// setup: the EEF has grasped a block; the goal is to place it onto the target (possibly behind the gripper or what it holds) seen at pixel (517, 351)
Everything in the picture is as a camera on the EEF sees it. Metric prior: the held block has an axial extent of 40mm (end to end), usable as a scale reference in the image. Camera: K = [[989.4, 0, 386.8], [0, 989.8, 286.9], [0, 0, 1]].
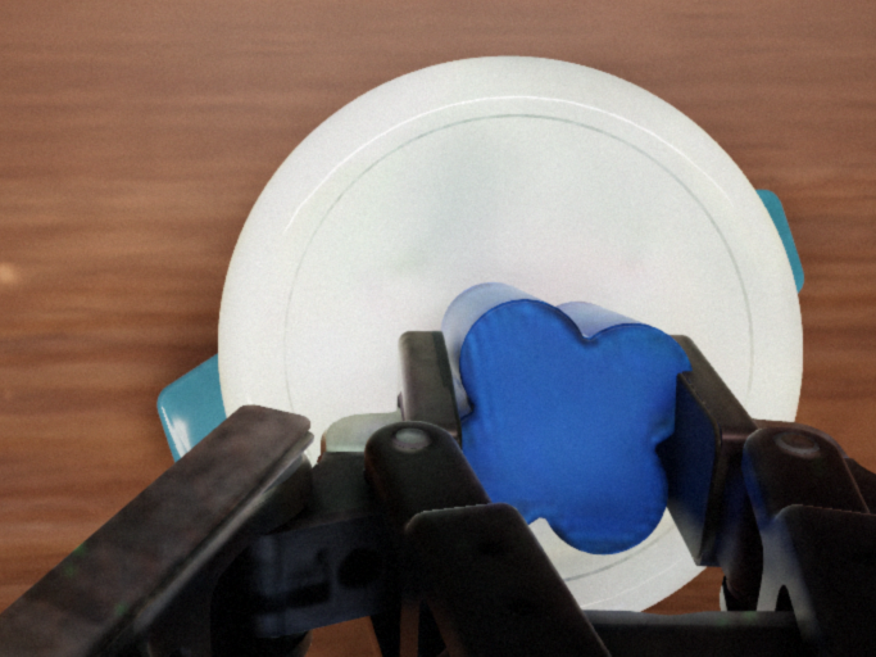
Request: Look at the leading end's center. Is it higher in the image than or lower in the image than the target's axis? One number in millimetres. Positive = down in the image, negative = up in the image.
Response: 6.5
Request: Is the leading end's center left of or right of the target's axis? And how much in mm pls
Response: Right, 0.9 mm
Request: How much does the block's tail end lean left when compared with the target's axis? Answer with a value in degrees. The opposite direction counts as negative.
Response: 1
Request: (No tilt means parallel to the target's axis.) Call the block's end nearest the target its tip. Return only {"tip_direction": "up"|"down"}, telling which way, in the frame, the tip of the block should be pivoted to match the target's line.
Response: {"tip_direction": "down"}
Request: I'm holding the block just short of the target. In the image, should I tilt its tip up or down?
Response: Down
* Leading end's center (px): (524, 384)
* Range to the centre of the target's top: 19.6 cm
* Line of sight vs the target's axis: 10 degrees
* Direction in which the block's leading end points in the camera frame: [-0.02, -0.07, 1.00]
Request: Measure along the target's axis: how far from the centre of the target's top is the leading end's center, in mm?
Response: Hard to tell from nearly end-on: probably 0 to 11 mm. A look from the side would help.
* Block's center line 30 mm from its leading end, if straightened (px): (556, 401)
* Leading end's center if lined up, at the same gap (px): (519, 351)
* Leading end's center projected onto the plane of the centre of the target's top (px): (522, 384)
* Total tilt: 4 degrees
